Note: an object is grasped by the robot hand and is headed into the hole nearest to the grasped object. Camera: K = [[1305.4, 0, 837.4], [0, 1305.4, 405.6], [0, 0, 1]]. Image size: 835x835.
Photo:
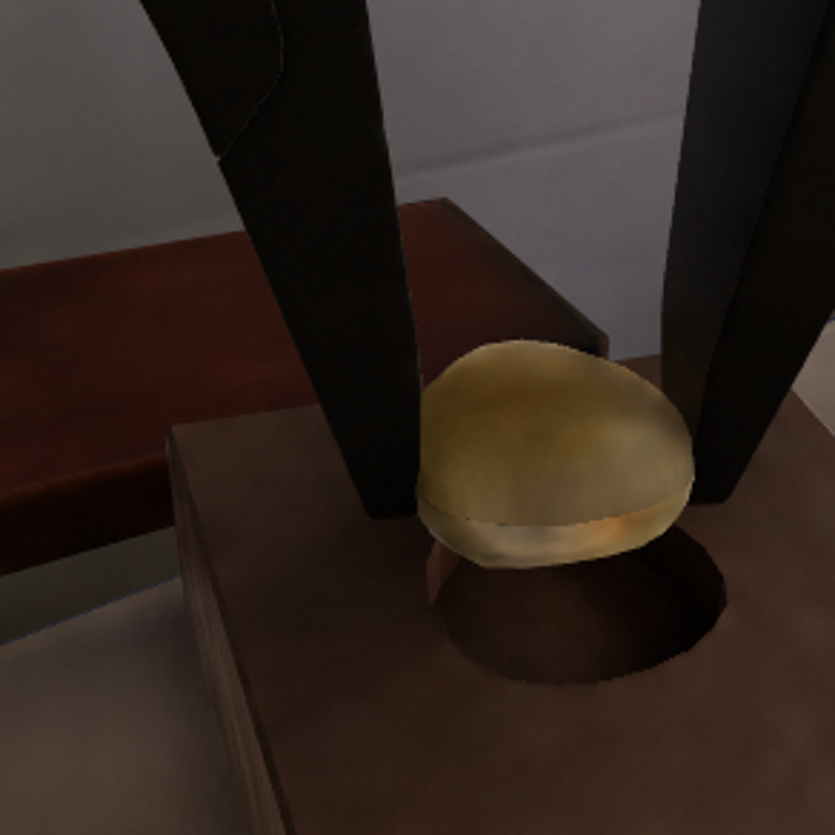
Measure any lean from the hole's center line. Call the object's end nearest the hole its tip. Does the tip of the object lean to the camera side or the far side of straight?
It leans to the camera side, by 9°.

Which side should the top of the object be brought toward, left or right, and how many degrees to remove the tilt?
Right, 2°

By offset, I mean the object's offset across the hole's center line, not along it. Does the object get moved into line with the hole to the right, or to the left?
right

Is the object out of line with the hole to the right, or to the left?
left

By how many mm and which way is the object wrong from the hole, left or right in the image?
3.5 mm left

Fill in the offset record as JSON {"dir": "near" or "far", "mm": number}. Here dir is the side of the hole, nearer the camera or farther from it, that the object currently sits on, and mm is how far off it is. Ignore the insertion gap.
{"dir": "far", "mm": 1.5}
